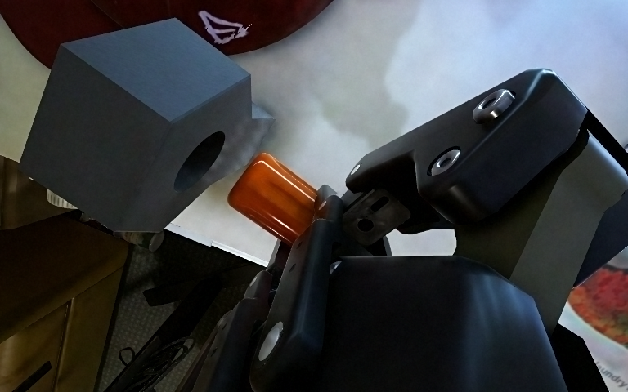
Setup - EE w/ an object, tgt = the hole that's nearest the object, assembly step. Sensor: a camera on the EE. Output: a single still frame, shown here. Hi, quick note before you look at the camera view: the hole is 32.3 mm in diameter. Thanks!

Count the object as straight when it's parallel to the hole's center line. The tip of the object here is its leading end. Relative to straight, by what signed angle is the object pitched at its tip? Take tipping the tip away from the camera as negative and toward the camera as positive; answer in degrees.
+7.1°

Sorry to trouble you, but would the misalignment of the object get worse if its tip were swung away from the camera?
No

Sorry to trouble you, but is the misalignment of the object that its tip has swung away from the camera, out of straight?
No

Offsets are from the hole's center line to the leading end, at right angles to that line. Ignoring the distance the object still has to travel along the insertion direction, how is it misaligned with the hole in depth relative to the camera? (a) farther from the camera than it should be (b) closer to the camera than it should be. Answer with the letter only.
a

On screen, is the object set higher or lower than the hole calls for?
higher

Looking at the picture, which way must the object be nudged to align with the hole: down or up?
Down
